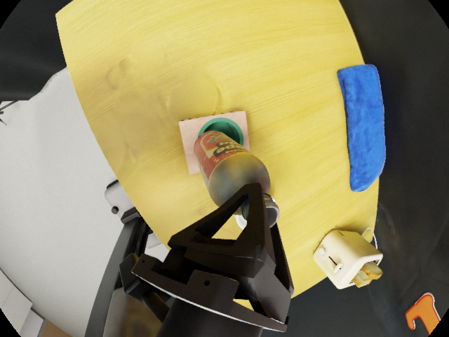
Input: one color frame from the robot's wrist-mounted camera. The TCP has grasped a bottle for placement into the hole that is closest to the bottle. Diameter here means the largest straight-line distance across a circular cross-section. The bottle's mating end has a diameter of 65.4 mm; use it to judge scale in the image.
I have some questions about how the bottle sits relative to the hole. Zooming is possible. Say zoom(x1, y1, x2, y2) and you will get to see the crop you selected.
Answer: zoom(180, 100, 280, 200)
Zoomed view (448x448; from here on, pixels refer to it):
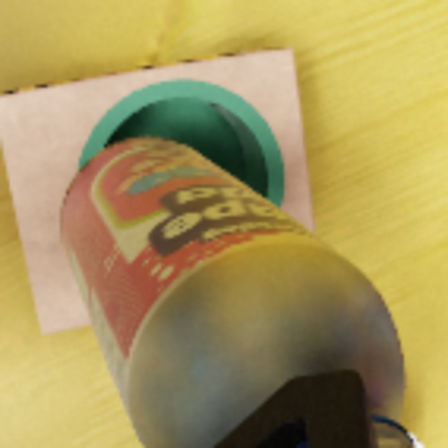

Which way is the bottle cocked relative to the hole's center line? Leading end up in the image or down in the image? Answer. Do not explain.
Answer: up

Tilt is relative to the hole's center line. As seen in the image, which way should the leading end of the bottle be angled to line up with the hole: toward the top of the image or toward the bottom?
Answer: bottom

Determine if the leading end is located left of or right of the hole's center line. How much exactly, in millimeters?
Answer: left, 15.6 mm
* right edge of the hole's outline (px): (268, 182)
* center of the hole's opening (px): (182, 184)

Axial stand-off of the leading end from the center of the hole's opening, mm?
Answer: Hard to tell from nearly end-on: probably 0 to 16 mm. A side view would help.
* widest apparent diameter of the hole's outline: 176 px
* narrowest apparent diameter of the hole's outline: 170 px

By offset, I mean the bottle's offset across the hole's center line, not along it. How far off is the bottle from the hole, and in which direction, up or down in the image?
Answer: 12.3 mm down

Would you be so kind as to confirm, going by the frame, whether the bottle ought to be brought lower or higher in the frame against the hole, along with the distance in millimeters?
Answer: Higher, 12.3 mm
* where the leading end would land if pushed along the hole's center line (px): (143, 217)
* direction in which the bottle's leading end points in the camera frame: [-0.27, -0.37, 0.89]

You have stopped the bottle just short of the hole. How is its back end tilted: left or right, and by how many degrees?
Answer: Right, 4°
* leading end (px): (145, 220)
